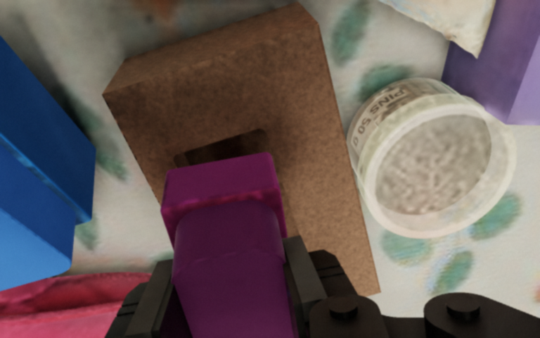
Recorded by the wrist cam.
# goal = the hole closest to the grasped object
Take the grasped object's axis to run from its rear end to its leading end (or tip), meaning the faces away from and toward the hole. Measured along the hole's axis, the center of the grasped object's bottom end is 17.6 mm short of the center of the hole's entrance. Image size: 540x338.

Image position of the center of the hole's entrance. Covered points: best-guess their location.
[247, 215]

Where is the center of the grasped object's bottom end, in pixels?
[237, 241]

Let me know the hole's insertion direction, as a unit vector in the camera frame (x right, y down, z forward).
[-0.10, -0.49, 0.86]

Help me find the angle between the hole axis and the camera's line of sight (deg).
36 degrees

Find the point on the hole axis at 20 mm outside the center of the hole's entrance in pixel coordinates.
[250, 251]

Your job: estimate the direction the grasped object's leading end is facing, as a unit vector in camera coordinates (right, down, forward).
[-0.12, -0.51, 0.85]

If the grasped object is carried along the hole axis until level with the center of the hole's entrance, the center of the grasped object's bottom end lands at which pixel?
[235, 211]

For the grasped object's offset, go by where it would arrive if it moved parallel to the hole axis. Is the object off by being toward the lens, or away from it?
Toward the lens, 2.3 mm.

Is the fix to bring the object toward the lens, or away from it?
Away from the lens, 2.3 mm.

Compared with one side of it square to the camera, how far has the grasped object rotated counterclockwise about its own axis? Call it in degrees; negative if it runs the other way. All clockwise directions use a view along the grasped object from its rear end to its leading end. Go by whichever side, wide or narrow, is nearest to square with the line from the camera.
+6

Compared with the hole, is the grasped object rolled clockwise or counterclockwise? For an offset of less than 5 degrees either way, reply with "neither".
Clockwise
